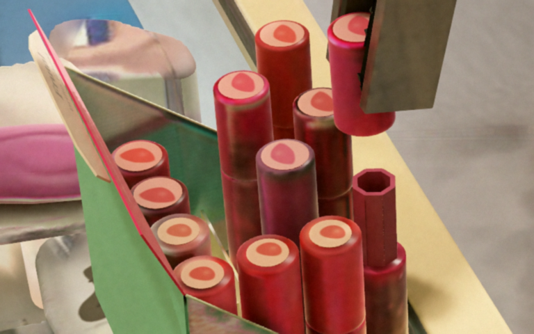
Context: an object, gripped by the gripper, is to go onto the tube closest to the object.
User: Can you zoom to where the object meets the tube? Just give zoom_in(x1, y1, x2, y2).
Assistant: zoom_in(270, 20, 510, 260)
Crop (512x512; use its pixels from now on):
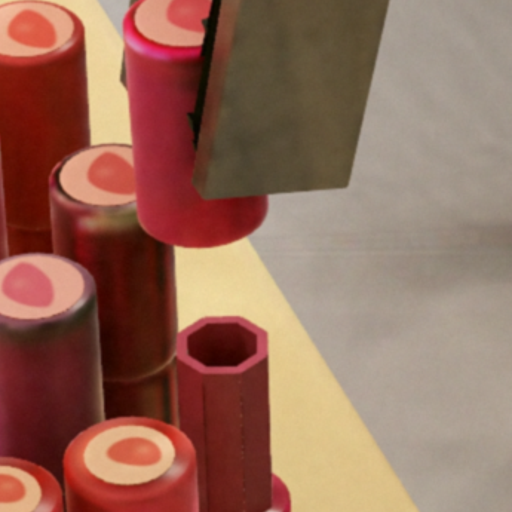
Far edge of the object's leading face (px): (201, 173)
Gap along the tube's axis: 23 mm
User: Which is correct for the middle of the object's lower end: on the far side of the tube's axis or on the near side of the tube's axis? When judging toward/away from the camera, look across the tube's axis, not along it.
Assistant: Near side
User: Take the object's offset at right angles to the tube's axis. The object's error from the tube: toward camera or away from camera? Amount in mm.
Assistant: Toward camera, 1 mm.
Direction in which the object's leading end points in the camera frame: [0.08, 0.80, 0.60]
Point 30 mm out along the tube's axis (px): (214, 161)
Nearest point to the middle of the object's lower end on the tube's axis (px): (215, 206)
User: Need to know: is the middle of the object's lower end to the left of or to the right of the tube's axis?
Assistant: Left
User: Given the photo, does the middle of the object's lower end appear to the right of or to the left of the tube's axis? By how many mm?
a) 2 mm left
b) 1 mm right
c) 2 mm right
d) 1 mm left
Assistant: a
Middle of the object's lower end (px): (202, 211)
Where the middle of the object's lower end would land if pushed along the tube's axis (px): (209, 349)
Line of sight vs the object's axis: 54°
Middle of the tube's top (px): (221, 344)
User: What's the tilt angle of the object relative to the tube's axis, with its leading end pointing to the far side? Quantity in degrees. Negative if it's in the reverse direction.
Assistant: -1
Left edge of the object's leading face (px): (137, 215)
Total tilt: 2°
